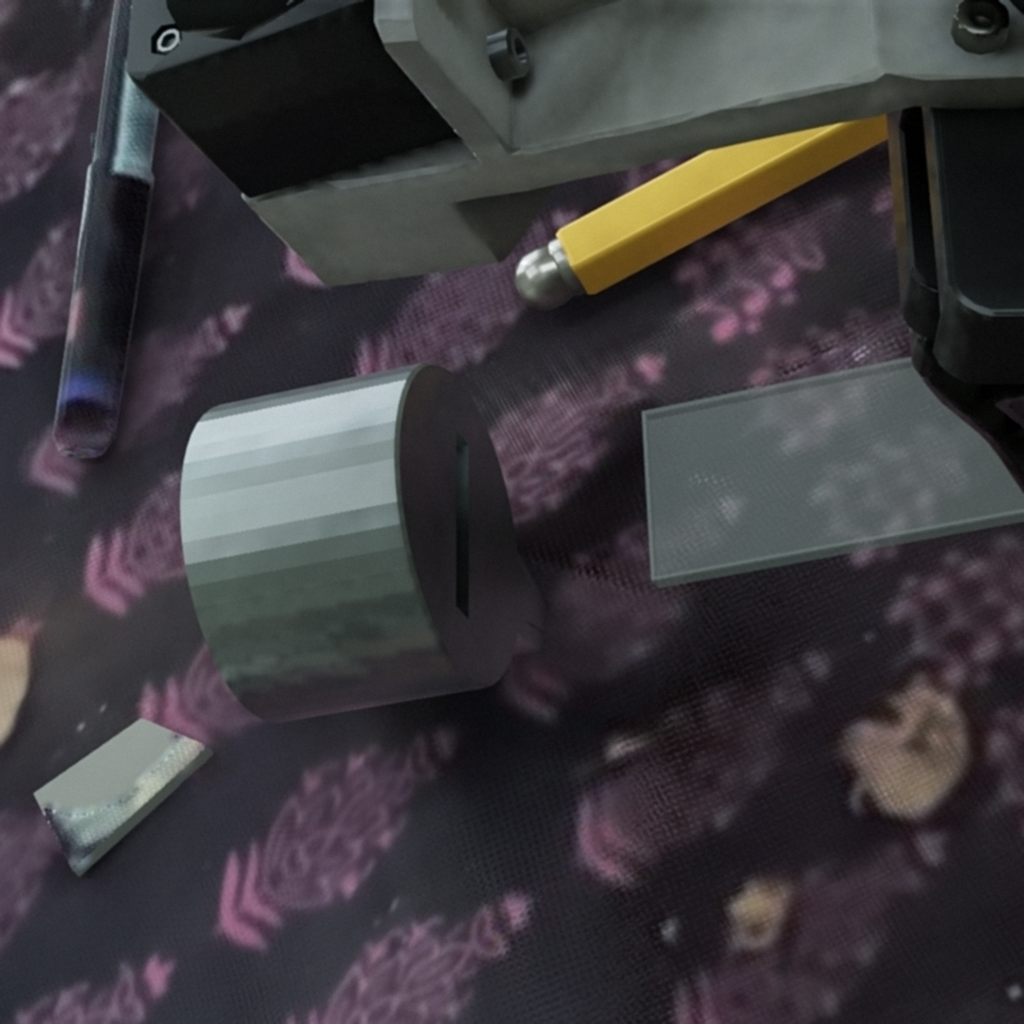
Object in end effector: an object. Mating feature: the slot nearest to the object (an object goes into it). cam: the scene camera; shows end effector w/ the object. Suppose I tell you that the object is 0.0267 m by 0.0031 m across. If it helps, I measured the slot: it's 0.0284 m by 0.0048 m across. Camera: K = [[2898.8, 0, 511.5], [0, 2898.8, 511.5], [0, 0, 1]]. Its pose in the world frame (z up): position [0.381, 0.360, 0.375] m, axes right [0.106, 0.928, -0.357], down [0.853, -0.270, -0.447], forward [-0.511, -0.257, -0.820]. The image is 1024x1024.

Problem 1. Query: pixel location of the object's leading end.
[649, 498]

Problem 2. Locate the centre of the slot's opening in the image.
[462, 523]

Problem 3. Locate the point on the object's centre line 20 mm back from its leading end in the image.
[786, 472]

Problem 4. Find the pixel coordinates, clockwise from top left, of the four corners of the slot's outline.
[456, 429], [468, 444], [468, 619], [456, 605]

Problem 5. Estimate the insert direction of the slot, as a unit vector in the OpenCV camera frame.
[-0.93, 0.18, 0.31]

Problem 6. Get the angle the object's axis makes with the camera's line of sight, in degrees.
75.2

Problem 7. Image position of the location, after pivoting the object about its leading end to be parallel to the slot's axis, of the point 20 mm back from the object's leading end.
[786, 473]

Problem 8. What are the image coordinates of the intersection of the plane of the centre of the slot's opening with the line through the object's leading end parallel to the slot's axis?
[471, 532]

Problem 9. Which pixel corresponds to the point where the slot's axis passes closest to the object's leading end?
[641, 489]

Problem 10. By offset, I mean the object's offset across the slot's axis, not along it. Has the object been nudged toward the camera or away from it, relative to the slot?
Away from it

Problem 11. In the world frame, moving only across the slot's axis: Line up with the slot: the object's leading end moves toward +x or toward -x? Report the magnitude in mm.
0 mm

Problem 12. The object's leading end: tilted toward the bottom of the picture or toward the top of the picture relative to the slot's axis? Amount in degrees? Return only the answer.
0.3 degrees down

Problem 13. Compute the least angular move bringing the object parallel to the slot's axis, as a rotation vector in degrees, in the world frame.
[0, 0, -1]

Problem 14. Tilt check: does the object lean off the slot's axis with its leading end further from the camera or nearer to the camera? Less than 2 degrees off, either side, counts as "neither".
neither

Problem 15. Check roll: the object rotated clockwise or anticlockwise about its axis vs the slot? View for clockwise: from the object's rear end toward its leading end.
anticlockwise

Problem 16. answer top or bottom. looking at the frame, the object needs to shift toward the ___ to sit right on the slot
top

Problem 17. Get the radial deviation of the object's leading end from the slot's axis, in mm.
4
